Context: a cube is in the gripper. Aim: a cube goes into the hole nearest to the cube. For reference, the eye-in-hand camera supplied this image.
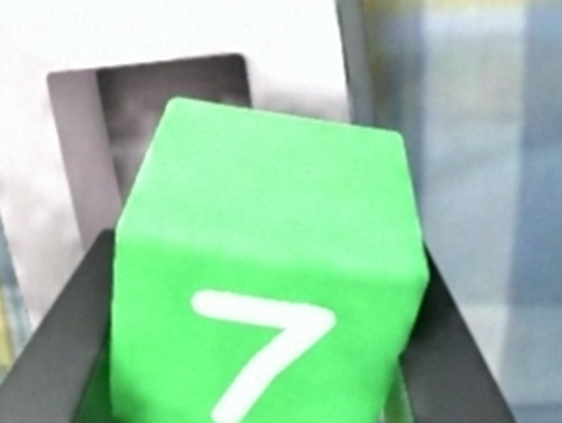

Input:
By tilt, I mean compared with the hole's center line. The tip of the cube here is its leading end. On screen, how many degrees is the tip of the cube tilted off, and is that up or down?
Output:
9.5°, up
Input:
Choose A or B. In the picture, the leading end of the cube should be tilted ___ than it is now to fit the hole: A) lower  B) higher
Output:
A
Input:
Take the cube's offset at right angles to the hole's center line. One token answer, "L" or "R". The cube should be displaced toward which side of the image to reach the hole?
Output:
L
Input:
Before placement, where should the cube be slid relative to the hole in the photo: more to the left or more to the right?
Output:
It should be slid more to the left.
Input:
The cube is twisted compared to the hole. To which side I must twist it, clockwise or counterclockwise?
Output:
Counterclockwise
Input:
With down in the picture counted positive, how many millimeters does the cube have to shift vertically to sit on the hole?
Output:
-2 mm
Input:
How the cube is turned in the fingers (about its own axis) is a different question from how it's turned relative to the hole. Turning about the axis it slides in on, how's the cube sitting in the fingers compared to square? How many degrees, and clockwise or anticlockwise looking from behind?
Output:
10.3 degrees clockwise
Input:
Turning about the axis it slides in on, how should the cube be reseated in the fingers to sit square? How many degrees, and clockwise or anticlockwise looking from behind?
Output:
10.3 degrees anticlockwise
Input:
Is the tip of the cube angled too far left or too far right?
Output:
Too far left
